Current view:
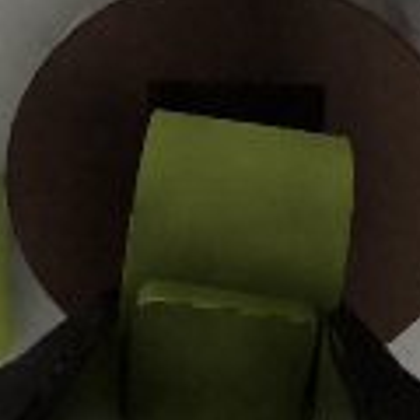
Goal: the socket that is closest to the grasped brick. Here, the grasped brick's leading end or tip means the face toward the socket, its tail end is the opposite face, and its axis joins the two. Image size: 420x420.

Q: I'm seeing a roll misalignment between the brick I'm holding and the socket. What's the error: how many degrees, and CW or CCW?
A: 7° CW
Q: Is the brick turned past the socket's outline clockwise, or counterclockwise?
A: clockwise
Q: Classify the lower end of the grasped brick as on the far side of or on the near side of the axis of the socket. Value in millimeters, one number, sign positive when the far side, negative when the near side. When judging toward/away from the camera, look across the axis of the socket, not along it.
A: -1
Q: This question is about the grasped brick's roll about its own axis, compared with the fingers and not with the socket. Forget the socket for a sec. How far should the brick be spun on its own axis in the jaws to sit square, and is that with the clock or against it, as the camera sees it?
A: 8 degrees against the clock
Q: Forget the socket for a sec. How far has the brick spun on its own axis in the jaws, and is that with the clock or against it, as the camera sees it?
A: 8 degrees with the clock
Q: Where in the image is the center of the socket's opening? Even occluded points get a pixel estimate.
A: (234, 201)
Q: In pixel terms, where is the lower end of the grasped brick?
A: (230, 251)
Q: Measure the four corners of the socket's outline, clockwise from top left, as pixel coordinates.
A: (146, 79), (326, 84), (315, 312), (152, 305)
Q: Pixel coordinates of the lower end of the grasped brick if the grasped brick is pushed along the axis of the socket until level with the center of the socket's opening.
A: (236, 197)
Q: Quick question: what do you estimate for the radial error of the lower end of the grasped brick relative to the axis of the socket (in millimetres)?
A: 1 mm
